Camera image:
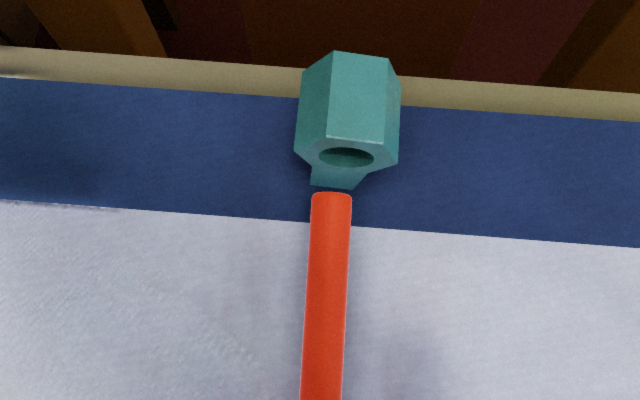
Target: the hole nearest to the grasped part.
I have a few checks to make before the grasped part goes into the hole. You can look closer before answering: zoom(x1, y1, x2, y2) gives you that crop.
zoom(210, 100, 460, 350)
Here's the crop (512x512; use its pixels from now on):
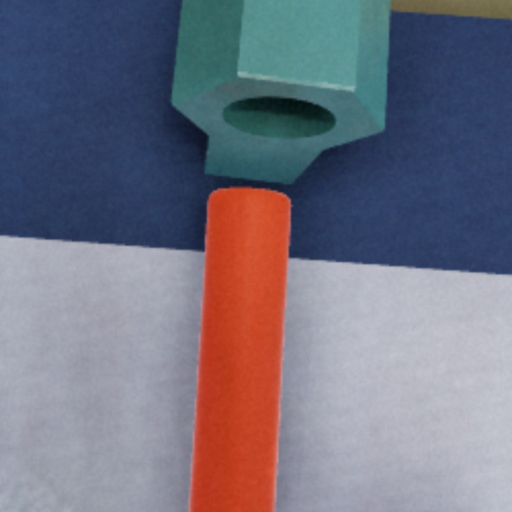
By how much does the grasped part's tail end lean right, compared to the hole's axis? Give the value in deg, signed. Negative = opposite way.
1
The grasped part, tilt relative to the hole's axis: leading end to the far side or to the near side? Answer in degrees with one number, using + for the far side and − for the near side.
-5
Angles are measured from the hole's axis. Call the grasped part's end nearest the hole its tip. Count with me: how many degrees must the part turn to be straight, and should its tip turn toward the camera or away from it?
5 degrees, away from the camera.
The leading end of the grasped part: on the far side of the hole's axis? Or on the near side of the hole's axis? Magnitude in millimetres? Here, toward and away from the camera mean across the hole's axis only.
far side, 5.3 mm
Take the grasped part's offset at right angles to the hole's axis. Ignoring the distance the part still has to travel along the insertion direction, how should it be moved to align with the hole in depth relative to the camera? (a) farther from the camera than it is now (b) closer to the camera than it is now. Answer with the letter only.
b
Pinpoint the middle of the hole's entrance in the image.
x=278, y=118
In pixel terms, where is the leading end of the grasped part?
x=250, y=194
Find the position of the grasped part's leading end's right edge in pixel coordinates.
x=291, y=197
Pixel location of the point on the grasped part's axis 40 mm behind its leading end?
x=234, y=467
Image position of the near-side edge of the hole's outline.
x=281, y=97
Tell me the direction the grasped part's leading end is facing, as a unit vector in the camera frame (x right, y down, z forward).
[0.06, -0.98, 0.17]
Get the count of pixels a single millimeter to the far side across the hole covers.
2.4
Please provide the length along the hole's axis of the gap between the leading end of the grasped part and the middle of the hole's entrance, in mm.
10.6 mm
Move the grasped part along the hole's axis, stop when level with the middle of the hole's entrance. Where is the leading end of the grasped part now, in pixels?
x=255, y=129
